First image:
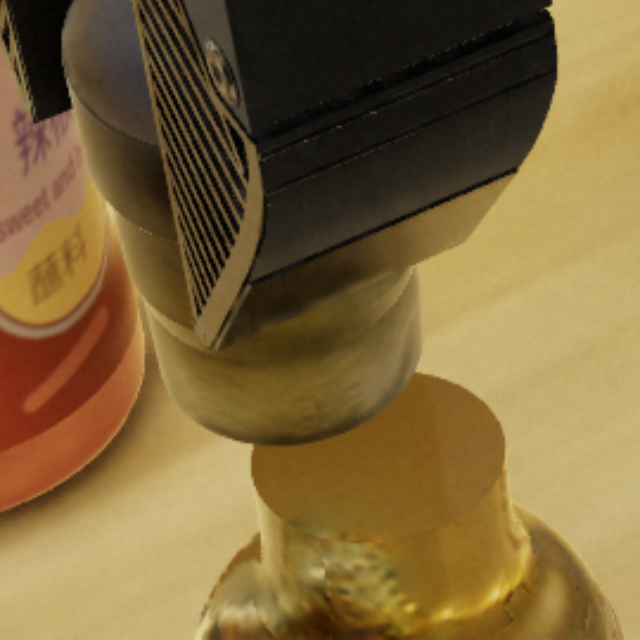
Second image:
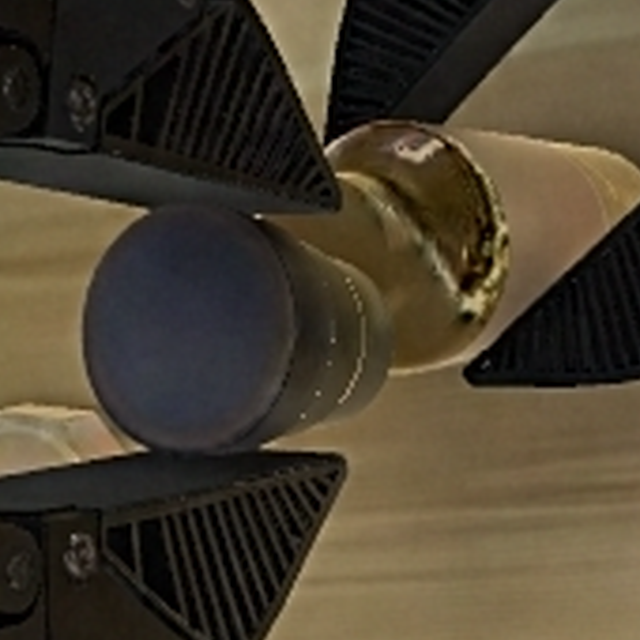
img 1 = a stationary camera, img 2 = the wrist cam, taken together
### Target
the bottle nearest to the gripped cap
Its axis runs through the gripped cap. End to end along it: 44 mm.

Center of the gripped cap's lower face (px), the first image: [291, 344]
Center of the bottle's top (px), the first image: [378, 454]
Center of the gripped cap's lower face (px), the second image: [317, 342]
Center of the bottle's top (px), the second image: [318, 252]
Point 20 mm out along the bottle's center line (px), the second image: [258, 257]
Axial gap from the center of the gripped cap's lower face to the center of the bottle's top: 5.0 mm
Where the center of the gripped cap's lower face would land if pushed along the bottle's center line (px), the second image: [331, 339]
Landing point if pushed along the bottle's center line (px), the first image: [297, 383]

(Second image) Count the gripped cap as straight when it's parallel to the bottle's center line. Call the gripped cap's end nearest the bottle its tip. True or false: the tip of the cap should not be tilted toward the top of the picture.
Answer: False

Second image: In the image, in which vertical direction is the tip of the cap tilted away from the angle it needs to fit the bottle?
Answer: Down

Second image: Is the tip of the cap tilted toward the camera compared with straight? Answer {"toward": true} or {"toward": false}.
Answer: {"toward": false}

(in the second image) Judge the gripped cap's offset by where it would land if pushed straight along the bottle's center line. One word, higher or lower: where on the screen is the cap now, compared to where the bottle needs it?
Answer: lower

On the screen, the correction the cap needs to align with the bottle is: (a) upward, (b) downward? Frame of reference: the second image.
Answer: (a) upward

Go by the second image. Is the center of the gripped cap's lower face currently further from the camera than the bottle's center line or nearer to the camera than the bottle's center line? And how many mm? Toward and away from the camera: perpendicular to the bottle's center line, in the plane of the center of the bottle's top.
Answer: Nearer, 0.4 mm

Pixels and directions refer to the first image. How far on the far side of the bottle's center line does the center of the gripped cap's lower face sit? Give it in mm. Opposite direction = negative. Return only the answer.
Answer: 12.2

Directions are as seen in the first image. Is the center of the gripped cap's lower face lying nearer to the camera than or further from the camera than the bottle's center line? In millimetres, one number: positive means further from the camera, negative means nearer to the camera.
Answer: 12.2
